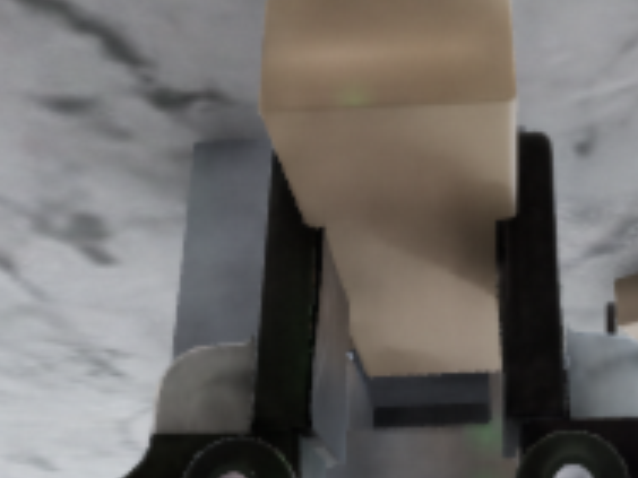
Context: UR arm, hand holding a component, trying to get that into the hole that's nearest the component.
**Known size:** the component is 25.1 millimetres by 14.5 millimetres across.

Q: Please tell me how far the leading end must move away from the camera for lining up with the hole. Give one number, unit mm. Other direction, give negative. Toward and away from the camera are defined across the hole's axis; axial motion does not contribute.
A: -3
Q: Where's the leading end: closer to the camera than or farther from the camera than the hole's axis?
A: farther
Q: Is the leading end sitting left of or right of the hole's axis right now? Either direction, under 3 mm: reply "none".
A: right
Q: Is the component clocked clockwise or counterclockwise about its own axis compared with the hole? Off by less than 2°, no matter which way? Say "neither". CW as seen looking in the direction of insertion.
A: neither
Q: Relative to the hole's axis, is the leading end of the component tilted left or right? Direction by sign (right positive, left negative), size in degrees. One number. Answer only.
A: 0
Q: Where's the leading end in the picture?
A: (440, 335)
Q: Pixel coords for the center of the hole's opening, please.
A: (417, 385)
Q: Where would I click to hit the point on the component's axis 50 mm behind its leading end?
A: (411, 179)
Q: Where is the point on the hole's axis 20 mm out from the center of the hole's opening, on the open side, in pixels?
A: (405, 345)
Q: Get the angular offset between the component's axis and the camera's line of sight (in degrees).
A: 23°
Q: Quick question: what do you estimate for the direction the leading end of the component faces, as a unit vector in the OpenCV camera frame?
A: [0.02, 0.41, 0.91]
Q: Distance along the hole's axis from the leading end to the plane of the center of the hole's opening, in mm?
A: 14 mm
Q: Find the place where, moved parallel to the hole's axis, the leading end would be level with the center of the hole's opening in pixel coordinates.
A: (446, 364)
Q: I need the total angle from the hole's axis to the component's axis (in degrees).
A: 0°
